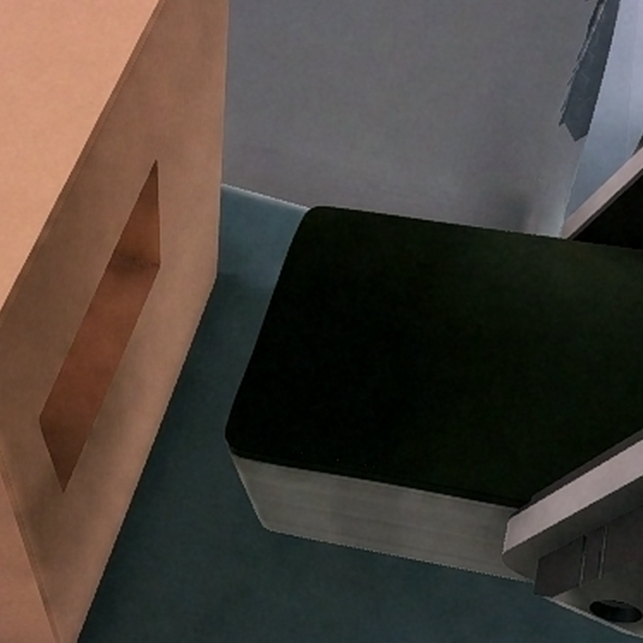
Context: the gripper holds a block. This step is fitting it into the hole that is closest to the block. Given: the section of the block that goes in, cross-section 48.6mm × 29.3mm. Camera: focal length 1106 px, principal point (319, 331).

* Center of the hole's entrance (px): (108, 330)
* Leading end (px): (274, 365)
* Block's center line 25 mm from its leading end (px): (424, 391)
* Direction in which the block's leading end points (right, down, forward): [-0.96, -0.15, 0.22]
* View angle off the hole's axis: 77°
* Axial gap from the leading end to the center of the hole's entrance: 27 mm
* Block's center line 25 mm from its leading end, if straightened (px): (421, 406)
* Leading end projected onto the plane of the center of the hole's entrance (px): (115, 321)
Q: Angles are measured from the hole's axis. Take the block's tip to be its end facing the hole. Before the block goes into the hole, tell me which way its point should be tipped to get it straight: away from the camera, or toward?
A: Toward
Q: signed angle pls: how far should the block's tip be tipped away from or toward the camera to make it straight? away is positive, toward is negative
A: -10°
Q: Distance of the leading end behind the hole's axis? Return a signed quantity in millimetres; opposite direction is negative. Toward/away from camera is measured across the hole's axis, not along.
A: +3
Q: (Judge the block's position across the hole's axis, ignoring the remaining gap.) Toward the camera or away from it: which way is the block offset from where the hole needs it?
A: Away
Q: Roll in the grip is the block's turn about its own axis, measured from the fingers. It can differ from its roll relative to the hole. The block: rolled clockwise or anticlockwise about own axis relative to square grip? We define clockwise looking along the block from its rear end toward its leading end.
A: Clockwise
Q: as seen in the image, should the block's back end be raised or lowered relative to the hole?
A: it should be lowered.
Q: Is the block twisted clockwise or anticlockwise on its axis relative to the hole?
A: Clockwise
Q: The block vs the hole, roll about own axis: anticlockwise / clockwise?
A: Clockwise
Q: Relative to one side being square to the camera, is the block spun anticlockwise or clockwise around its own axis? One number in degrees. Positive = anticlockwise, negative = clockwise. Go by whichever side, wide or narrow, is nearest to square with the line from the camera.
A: -34
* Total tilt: 12°
